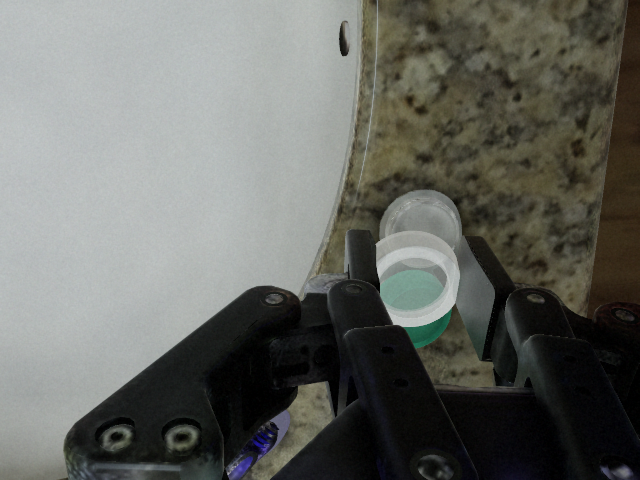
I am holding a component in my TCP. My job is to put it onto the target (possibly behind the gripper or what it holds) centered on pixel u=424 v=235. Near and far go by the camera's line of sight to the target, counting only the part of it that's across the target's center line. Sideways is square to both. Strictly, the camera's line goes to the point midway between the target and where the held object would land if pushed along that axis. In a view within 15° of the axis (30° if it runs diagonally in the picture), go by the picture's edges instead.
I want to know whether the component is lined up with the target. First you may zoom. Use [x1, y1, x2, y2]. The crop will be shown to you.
[280, 150, 500, 370]
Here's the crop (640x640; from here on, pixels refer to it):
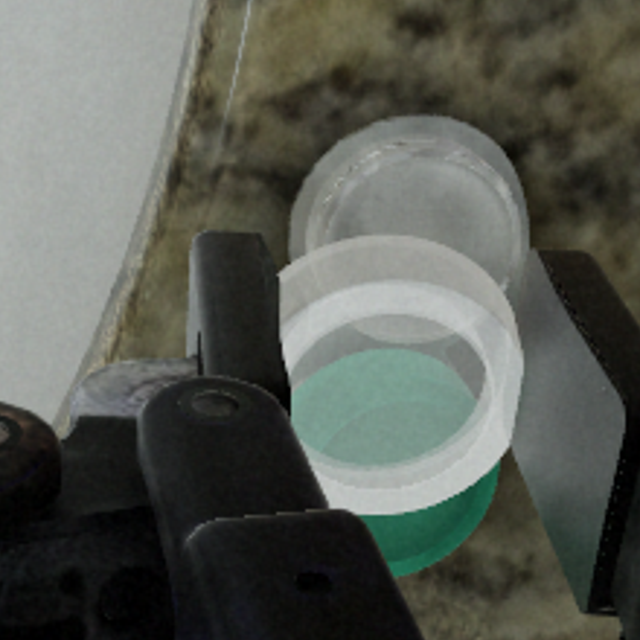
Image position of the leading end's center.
(374, 361)
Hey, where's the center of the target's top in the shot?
(419, 249)
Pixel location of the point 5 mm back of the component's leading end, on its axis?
(381, 384)
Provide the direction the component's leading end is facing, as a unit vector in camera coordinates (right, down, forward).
[0.01, -0.46, 0.89]
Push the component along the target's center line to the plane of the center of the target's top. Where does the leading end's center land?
(323, 263)
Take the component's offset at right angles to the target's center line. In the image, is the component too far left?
Yes
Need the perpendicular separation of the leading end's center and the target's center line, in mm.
12.5 mm
